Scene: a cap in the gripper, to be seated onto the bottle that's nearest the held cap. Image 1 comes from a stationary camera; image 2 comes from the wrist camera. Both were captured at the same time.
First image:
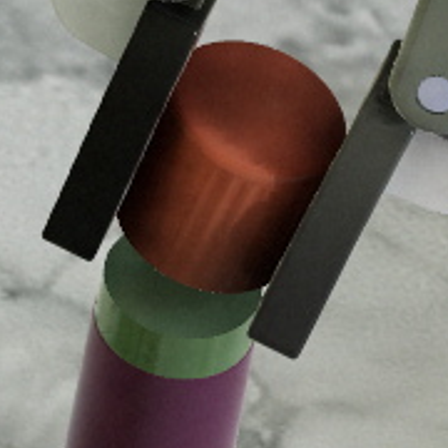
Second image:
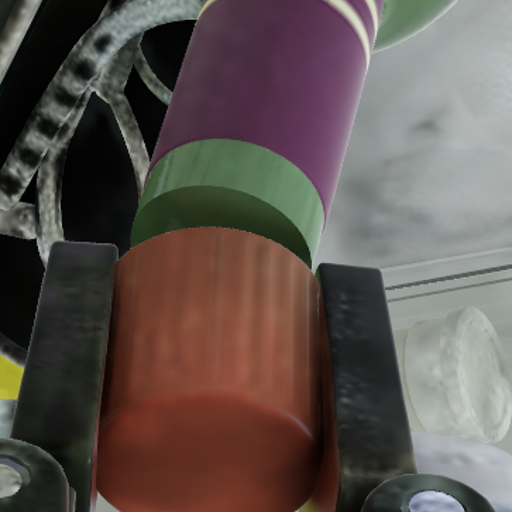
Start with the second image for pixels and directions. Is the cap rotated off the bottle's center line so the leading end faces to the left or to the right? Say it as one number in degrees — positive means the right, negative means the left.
-10
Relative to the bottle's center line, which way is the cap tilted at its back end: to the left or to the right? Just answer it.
Right
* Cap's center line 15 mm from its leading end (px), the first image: [241, 143]
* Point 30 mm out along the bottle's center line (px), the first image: [216, 111]
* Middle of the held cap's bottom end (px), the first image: [203, 221]
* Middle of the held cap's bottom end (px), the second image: [211, 307]
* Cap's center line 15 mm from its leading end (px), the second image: [206, 416]
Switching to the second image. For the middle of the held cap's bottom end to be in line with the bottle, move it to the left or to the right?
Left
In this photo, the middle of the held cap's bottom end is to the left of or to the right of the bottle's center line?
Right
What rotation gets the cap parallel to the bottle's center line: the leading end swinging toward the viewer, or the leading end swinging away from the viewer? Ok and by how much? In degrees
Toward, 3°
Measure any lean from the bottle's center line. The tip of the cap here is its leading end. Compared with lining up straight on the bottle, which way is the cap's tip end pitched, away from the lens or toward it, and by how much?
Away from the lens, 3°
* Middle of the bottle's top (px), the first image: [183, 278]
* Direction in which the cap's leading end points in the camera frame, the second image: [0.03, -0.74, 0.67]
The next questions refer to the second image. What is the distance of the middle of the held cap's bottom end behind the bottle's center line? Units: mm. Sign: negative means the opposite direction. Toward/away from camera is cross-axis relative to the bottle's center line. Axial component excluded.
-1.8
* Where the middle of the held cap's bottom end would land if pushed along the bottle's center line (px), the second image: [229, 246]
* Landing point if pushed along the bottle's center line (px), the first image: [193, 271]
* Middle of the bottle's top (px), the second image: [220, 255]
